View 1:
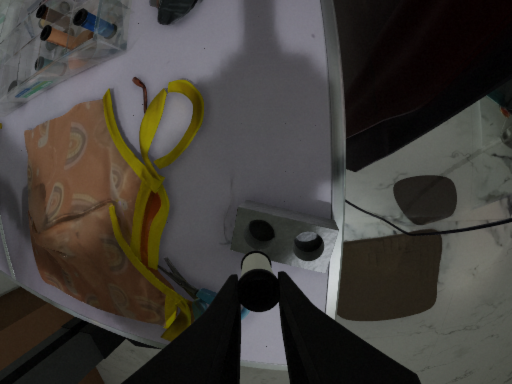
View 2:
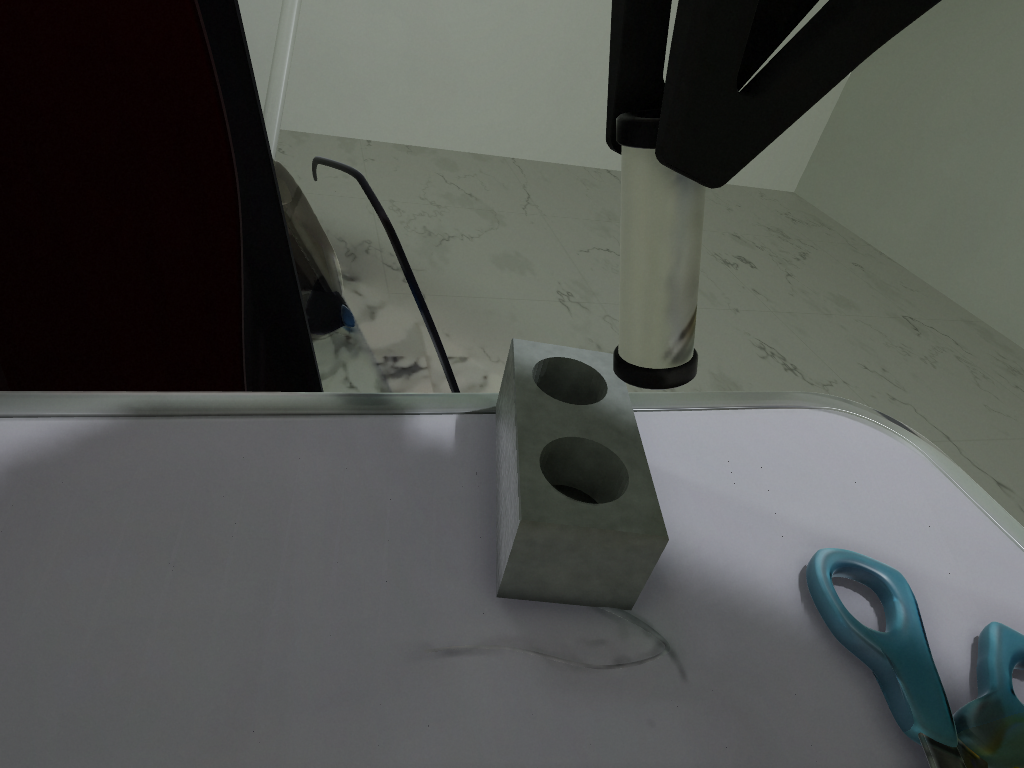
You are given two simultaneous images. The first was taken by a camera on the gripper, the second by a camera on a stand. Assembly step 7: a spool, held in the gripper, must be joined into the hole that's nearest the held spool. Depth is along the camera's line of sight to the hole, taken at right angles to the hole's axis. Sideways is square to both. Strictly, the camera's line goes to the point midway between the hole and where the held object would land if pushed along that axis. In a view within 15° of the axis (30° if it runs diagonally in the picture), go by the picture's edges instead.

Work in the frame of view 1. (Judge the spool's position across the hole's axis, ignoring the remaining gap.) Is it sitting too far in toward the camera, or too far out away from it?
Too far out away from it

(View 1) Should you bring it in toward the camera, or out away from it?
In toward the camera

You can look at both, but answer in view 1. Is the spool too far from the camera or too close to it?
Too far from the camera, by 7.9 mm.

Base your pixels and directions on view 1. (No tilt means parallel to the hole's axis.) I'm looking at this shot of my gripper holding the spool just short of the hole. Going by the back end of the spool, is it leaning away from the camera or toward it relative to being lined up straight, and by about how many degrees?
Toward the camera, 16°

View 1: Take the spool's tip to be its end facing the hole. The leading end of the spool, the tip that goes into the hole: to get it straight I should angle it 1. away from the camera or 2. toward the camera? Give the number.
2

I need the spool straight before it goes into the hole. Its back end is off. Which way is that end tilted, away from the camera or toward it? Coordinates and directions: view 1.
Toward the camera.

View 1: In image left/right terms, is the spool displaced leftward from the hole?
No

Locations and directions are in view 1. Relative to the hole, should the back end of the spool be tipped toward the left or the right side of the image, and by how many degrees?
Toward the left side, 4 degrees
